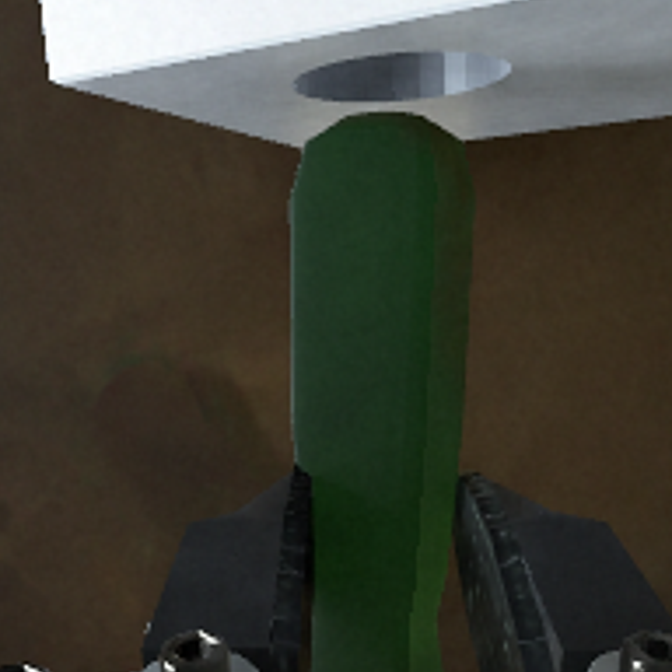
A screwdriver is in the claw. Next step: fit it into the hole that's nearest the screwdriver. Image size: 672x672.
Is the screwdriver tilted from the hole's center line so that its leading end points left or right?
right

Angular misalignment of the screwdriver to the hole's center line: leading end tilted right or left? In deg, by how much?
right, 4.5°

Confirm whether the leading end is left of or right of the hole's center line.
left

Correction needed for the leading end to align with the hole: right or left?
right

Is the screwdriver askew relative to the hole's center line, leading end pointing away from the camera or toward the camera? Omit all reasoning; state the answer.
away

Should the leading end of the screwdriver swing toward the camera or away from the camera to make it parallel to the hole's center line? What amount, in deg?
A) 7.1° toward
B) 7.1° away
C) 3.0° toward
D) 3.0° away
C
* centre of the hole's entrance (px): [399, 79]
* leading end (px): [386, 121]
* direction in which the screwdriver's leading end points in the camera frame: [0.03, -0.98, -0.18]
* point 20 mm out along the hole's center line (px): [404, 239]
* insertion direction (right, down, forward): [-0.05, -0.97, -0.23]
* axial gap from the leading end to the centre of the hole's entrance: 4.8 mm
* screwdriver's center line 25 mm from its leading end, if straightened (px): [392, 314]
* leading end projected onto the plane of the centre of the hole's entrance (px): [384, 81]
